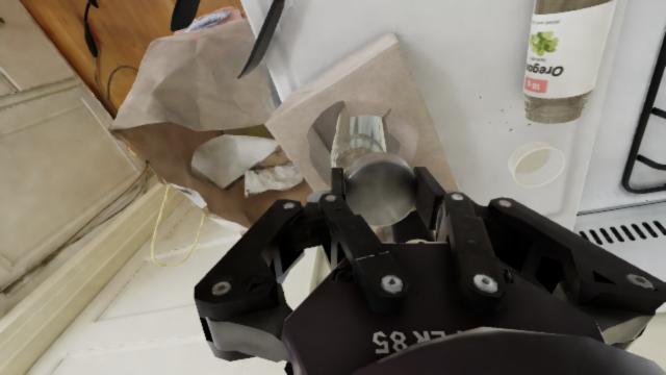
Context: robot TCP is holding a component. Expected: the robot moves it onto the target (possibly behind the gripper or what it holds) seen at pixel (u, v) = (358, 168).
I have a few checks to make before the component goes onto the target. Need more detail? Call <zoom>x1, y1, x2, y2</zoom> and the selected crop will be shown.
<zoom>300, 90, 480, 270</zoom>
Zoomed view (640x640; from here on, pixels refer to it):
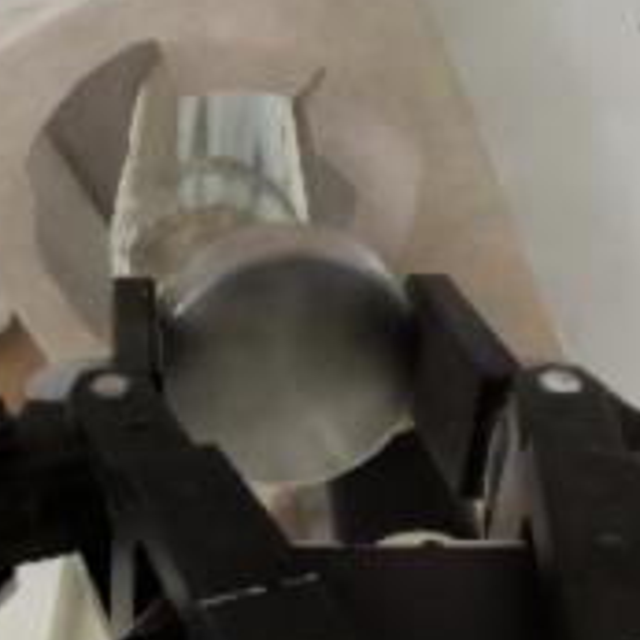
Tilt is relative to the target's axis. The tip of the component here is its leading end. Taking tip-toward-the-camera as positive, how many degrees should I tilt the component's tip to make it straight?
8.1 degrees
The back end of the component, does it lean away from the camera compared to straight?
No
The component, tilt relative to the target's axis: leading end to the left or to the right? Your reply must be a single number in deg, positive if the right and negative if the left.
-6.7
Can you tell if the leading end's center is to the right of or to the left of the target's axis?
right
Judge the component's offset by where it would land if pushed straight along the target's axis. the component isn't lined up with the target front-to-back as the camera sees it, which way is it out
forward, toward the camera
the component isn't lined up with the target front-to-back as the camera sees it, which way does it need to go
back, away from the camera
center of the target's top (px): (207, 281)
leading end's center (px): (276, 342)
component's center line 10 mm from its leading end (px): (286, 368)
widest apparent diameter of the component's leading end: 259 px
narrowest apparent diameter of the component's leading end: 226 px
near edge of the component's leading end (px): (273, 220)
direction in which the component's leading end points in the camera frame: [-0.02, -0.44, 0.90]
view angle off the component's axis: 27.7 degrees
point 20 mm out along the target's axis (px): (206, 336)
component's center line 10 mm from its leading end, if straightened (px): (278, 376)
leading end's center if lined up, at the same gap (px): (205, 369)
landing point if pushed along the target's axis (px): (269, 256)
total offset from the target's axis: 13.6 mm
